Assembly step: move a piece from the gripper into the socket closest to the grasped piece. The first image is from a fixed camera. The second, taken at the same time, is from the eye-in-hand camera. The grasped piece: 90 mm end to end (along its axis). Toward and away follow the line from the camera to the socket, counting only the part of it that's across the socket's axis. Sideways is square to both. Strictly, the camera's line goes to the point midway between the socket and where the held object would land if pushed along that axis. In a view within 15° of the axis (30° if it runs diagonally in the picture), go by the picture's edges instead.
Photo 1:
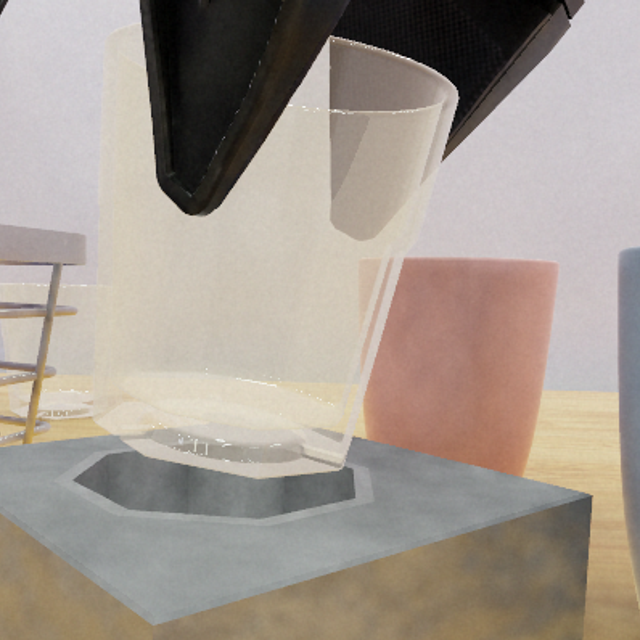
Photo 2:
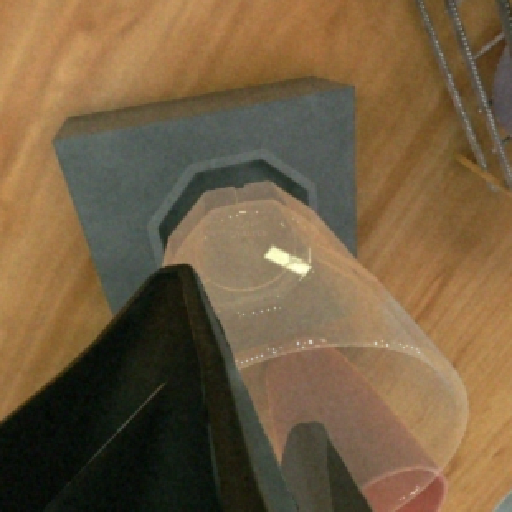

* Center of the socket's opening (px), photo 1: (219, 474)
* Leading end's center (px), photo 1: (222, 433)
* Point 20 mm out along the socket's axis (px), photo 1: (221, 398)
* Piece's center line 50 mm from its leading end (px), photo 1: (253, 241)
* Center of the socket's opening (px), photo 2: (240, 235)
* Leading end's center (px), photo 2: (246, 248)
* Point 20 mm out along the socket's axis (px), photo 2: (252, 258)
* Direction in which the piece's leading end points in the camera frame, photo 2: [-0.17, -0.45, 0.88]
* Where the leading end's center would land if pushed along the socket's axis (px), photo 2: (239, 237)
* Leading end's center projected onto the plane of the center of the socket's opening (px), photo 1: (221, 474)
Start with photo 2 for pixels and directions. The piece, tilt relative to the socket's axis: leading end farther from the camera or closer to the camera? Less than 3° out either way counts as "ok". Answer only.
ok
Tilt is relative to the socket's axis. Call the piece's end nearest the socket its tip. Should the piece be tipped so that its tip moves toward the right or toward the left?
Its tip should move toward the left.
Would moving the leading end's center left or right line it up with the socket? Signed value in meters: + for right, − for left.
+0.001
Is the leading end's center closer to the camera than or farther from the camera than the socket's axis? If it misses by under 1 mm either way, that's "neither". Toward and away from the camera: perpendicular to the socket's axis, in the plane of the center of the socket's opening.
neither
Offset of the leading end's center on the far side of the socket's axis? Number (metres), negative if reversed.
0.000
